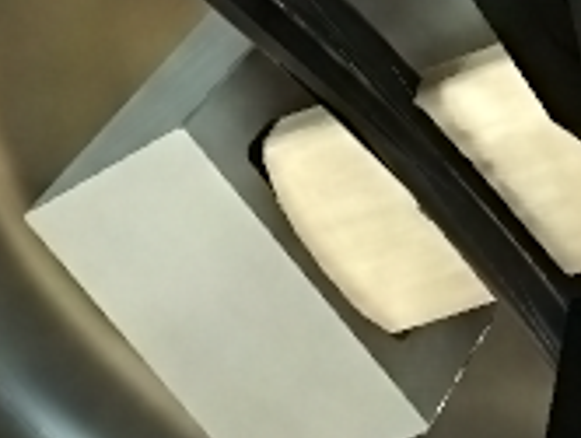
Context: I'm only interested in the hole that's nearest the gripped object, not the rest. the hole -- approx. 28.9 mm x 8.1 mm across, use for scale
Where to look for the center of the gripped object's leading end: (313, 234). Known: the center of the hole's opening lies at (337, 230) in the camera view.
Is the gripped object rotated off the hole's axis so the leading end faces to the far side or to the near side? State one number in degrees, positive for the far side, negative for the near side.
-3.0

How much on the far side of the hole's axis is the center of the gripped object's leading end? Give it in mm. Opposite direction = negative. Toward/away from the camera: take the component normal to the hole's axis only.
-4.5

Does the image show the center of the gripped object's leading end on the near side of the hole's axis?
Yes

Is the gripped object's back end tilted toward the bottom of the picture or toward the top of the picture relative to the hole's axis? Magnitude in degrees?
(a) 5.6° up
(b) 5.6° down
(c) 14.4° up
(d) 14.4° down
b

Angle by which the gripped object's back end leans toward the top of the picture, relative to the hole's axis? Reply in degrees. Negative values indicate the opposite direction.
-5.6

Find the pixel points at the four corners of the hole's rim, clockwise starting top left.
(274, 113), (428, 303), (400, 347), (241, 154)

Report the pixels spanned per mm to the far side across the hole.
6.0

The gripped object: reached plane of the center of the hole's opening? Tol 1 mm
Yes

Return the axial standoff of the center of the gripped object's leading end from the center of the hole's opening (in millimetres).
0.6

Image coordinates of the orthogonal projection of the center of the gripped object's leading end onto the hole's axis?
(340, 228)

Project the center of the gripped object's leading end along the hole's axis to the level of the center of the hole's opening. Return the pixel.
(309, 236)
